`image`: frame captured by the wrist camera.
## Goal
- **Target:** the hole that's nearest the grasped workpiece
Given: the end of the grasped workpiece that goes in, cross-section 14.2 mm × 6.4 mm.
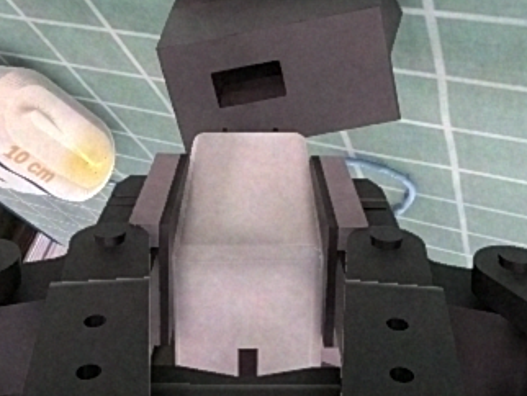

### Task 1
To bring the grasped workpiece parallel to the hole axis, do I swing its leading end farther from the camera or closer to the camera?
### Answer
closer

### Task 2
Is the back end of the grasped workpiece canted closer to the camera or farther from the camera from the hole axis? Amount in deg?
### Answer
closer, 5°

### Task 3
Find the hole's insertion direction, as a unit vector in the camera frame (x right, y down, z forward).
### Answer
[0.01, -0.37, 0.93]

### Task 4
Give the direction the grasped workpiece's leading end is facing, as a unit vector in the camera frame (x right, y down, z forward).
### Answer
[-0.02, -0.29, 0.96]

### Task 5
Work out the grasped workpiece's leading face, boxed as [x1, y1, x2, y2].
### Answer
[221, 127, 278, 150]

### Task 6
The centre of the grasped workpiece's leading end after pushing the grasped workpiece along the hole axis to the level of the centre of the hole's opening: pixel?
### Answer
(251, 119)

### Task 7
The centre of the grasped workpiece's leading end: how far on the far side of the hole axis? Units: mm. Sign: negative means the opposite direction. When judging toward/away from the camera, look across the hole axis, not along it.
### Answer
10.1

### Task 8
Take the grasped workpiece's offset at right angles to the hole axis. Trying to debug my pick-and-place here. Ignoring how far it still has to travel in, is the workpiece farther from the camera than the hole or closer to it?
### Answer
Farther

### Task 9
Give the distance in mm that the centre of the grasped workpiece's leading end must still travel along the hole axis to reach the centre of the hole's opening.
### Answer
10.8 mm

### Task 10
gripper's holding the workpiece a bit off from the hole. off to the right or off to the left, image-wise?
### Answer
to the right

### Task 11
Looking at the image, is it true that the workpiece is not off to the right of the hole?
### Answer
No

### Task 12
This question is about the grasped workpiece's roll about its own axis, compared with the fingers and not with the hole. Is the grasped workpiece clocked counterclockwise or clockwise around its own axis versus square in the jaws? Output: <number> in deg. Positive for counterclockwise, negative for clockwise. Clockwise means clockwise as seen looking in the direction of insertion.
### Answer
1

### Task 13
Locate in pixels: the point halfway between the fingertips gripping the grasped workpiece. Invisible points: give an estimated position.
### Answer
(249, 210)

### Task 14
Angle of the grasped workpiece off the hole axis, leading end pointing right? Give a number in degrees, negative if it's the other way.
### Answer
-1

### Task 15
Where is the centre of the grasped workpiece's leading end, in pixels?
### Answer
(250, 138)

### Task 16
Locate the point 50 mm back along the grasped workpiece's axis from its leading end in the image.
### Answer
(248, 249)

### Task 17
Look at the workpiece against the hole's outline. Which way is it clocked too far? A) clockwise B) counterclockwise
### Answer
A

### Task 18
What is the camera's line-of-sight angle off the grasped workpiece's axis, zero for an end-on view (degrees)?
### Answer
24°

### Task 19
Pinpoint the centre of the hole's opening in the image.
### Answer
(248, 84)
